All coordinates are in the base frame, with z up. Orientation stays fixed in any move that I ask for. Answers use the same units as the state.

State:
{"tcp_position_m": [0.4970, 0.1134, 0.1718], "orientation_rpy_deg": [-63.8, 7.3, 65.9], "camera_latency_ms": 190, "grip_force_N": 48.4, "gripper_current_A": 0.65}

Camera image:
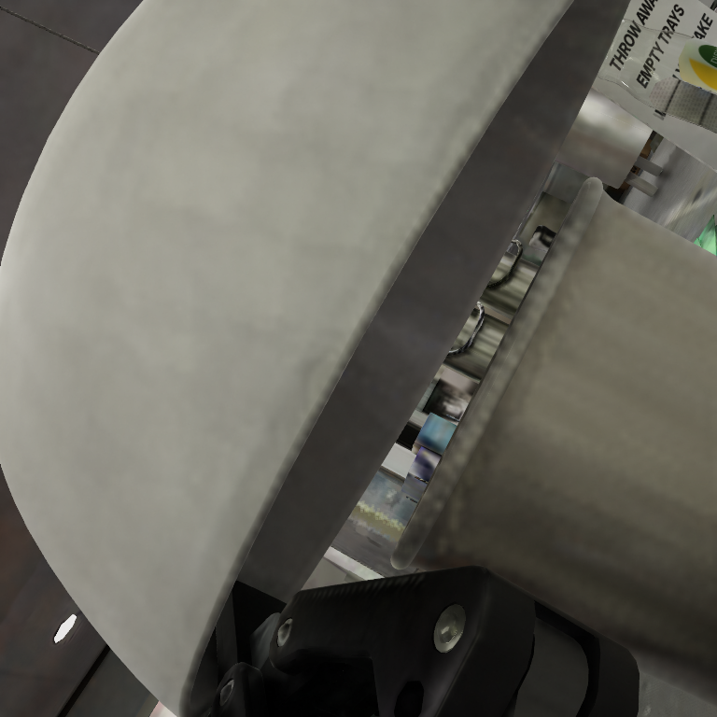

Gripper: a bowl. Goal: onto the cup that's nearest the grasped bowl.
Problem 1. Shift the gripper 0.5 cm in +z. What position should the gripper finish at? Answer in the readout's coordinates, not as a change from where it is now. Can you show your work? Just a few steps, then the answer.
Now at [0.4970, 0.1134, 0.1718]
Move by [0.0000, 0.0000, 0.0050]
x: 0.4970 + 0.0000 = 0.4970
y: 0.1134 + 0.0000 = 0.1134
z: 0.1718 + 0.0050 = 0.1768
Answer: [0.4970, 0.1134, 0.1768]
